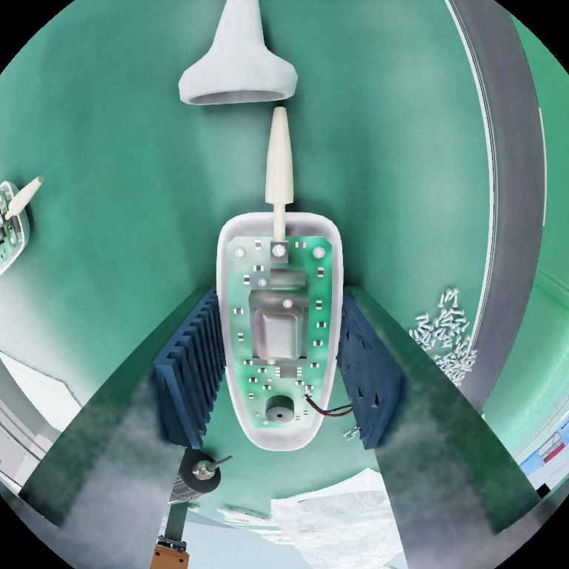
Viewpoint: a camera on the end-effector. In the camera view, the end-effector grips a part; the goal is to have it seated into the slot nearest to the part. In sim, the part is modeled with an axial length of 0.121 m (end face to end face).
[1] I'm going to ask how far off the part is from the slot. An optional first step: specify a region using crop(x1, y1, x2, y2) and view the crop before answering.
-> crop(140, 0, 390, 250)
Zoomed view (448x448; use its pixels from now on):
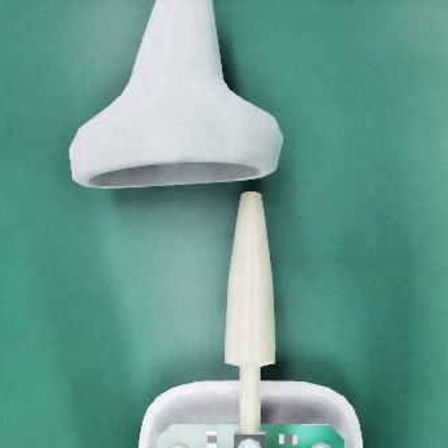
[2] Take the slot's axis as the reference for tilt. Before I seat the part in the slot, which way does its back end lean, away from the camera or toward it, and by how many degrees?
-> Toward the camera, by 9 degrees.
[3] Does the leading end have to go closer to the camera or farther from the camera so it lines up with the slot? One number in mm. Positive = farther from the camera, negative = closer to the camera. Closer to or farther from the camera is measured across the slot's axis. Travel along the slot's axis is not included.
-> -5.6
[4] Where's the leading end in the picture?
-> (251, 195)
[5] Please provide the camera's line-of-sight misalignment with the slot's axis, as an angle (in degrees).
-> 73°
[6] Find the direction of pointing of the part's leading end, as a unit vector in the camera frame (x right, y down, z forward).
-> [0.00, -0.95, -0.30]
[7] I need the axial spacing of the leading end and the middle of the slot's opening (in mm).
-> 1.6 mm
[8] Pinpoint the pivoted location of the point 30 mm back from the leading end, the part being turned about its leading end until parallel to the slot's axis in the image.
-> (246, 398)
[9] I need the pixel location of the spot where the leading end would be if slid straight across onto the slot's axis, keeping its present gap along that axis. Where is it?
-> (171, 184)
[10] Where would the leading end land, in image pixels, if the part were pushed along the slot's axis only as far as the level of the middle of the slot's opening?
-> (251, 184)
